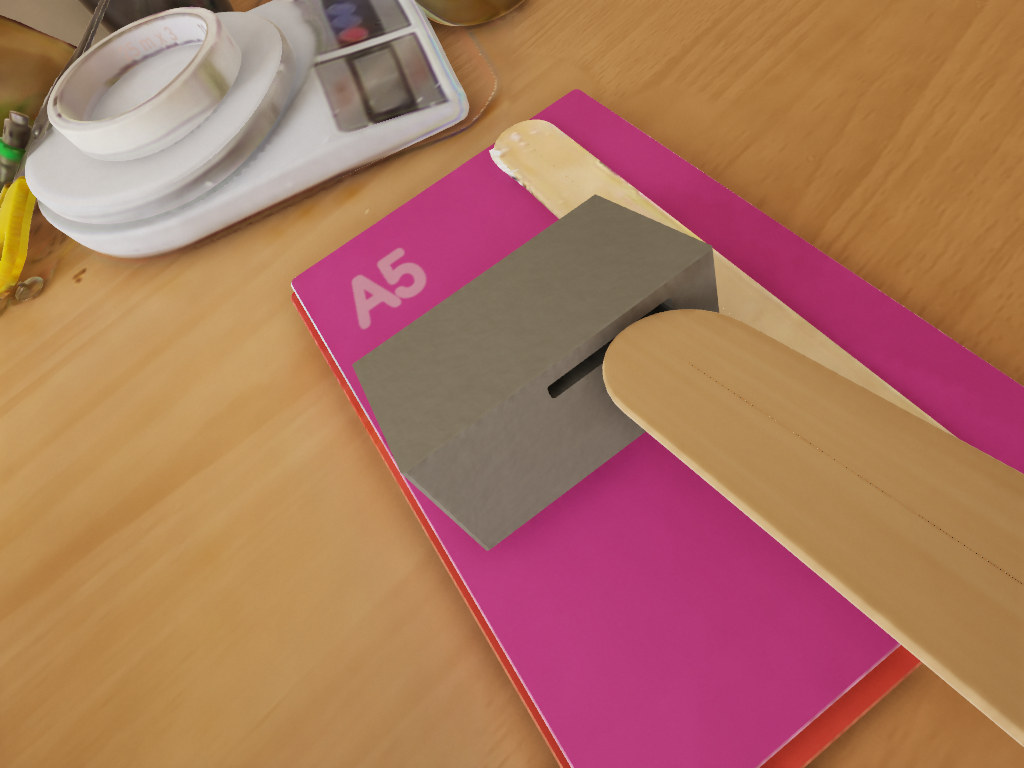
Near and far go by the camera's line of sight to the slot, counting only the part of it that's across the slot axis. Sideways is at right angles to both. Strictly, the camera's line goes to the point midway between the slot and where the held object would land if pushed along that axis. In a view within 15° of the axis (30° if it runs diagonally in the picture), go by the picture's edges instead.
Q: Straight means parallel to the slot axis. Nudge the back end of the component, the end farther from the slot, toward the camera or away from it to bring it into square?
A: Toward the camera

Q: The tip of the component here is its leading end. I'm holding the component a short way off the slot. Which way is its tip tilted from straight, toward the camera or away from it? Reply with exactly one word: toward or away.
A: toward

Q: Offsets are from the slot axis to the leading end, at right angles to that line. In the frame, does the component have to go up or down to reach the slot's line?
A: It has to go down in the frame.

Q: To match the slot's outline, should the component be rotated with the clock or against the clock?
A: against

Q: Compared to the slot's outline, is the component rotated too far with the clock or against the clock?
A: with
